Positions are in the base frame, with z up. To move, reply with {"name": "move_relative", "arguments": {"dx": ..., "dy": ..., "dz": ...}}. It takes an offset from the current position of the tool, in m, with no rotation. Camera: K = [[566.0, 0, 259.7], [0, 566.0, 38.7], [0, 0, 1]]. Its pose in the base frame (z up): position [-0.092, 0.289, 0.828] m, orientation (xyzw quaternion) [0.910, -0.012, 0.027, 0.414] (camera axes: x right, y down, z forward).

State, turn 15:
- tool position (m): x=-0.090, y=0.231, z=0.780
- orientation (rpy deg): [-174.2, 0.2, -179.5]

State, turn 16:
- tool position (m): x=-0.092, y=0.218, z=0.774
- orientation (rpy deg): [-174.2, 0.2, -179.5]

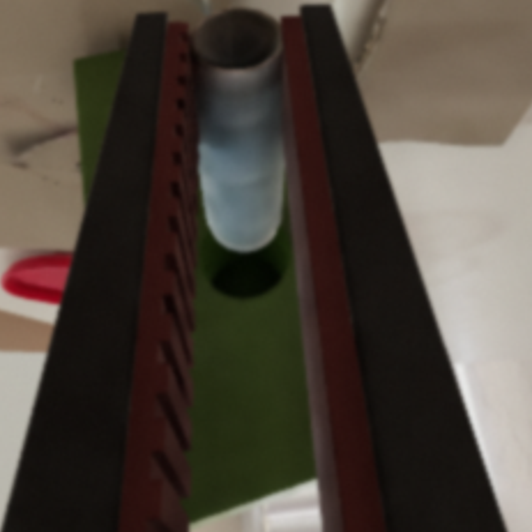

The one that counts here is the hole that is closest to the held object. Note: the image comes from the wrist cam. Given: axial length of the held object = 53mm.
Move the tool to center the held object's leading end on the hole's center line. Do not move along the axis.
{"name": "move_relative", "arguments": {"dx": 0.000, "dy": 0.000, "dz": -0.002}}

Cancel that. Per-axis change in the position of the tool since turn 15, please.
x=-0.002, y=-0.013, z=-0.006

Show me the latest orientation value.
[-174.2, 0.2, -179.5]
